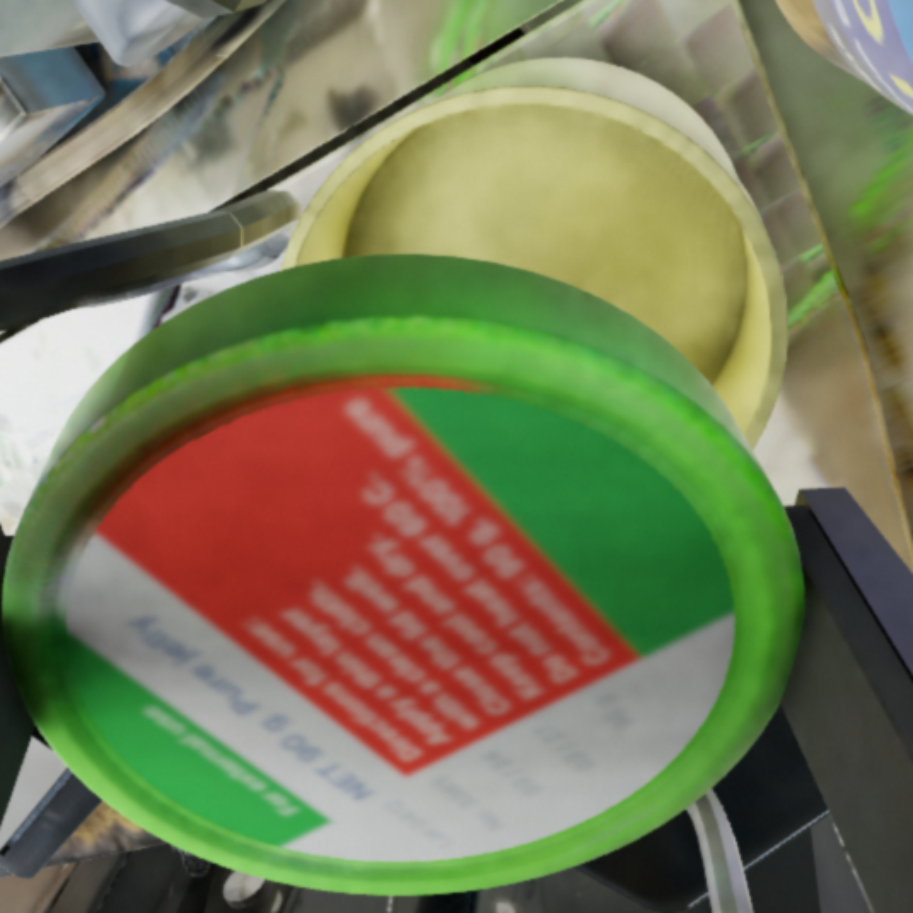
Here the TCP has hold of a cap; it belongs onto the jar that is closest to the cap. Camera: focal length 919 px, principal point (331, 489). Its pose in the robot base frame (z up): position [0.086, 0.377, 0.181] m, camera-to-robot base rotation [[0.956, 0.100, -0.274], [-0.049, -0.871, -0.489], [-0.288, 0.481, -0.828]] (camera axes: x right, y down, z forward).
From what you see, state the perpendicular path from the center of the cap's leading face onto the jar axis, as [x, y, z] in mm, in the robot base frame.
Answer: [6.3, 10.1, 0.0]
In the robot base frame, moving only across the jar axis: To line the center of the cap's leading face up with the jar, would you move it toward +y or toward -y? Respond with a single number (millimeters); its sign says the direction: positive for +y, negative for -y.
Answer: 10
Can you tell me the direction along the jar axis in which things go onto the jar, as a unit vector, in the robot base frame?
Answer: [0.00, 0.00, -1.00]
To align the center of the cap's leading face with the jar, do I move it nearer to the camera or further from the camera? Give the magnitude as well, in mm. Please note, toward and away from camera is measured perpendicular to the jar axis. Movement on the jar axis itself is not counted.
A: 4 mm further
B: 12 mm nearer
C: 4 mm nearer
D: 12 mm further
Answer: B
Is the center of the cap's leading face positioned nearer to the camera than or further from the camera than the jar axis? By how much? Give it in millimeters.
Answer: 12 mm further
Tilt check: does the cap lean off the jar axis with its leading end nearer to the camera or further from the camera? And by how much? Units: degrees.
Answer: 2 deg nearer
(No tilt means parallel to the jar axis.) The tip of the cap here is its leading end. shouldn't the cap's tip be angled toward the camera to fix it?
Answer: no
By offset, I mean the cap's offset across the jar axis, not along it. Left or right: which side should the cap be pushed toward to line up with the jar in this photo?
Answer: right
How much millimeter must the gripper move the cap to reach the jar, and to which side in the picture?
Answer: 3 mm to the right
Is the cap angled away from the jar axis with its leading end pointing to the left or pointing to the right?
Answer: left
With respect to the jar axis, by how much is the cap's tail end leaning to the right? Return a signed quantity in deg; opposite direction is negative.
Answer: 16
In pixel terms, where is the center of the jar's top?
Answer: (509, 358)
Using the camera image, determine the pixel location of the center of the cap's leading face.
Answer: (392, 592)
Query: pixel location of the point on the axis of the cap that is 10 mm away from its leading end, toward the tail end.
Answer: (394, 666)
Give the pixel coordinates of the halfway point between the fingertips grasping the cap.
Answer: (390, 572)
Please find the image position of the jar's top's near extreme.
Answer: (611, 97)
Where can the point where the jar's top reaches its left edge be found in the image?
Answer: (277, 276)
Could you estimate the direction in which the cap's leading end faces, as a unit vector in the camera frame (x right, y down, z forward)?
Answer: [0.03, -0.58, 0.81]
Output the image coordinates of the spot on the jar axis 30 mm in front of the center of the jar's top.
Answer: (472, 465)
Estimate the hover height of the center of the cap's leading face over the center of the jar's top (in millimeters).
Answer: 40
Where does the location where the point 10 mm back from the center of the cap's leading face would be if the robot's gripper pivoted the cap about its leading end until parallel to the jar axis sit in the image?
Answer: (366, 655)
